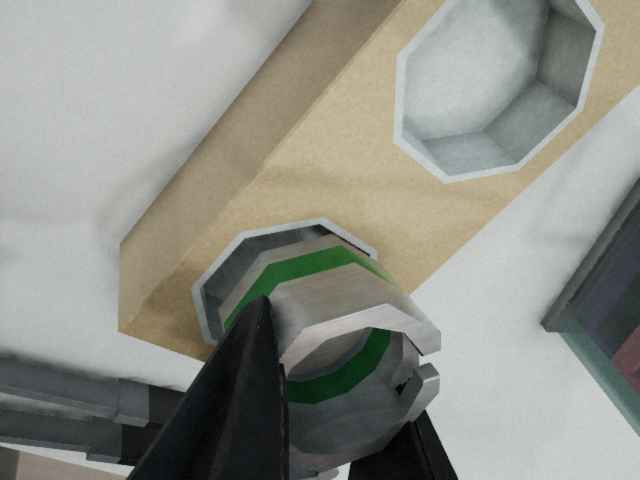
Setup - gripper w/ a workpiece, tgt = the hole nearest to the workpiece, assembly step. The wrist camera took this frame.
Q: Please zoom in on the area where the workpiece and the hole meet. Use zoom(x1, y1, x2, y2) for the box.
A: zoom(120, 90, 510, 480)
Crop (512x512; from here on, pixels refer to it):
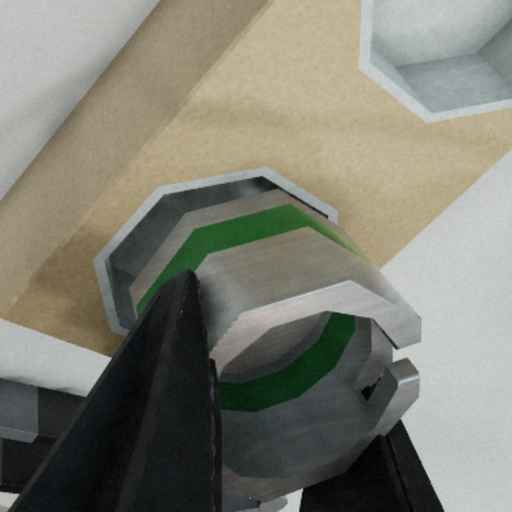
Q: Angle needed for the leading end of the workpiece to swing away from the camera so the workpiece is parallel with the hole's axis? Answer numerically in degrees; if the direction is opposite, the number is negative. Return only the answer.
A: -8
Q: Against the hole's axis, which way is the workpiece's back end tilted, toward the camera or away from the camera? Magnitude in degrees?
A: Toward, 8 deg
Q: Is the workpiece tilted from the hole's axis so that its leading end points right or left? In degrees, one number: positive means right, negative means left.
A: -7
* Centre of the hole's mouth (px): [222, 271]
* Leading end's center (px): [243, 292]
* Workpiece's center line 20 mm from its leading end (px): [282, 359]
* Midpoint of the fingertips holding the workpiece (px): [267, 329]
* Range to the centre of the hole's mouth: 14.9 cm
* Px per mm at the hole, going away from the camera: 3.6
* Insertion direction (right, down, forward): [-0.25, -0.60, 0.76]
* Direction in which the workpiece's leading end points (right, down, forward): [-0.34, -0.46, 0.82]
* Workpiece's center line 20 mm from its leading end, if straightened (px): [270, 375]
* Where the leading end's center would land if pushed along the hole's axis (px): [235, 267]
